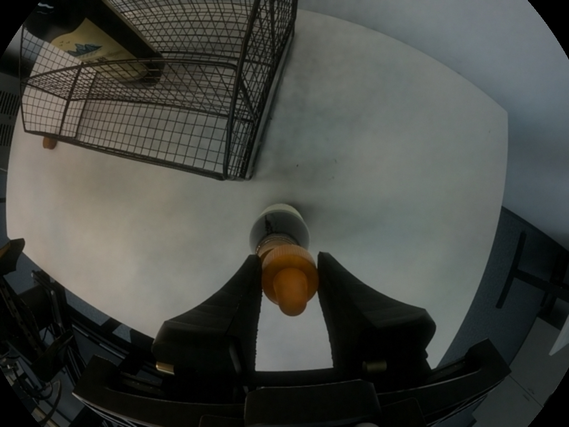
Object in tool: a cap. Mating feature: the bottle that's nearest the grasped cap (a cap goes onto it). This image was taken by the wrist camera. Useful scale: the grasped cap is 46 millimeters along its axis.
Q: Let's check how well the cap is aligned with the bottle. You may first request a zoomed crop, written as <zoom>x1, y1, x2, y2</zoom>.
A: <zoom>230, 240, 340, 350</zoom>
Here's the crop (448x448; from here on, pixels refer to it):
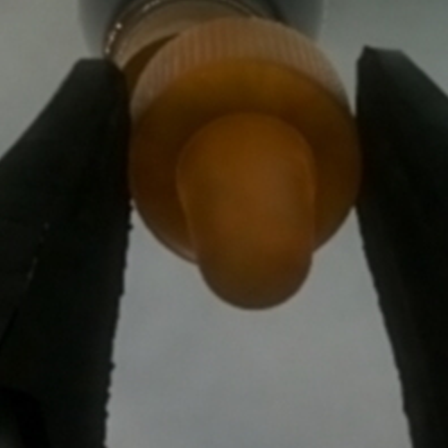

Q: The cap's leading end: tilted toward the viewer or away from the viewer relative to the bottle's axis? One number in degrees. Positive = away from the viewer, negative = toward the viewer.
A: 1

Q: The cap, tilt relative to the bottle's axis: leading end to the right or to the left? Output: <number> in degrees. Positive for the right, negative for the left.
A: -1
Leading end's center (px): x=239, y=121
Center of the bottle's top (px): x=193, y=113
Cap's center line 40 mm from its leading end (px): x=254, y=251
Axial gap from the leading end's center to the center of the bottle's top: 4 mm
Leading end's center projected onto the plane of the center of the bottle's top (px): x=239, y=111
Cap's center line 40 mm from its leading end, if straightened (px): x=248, y=259
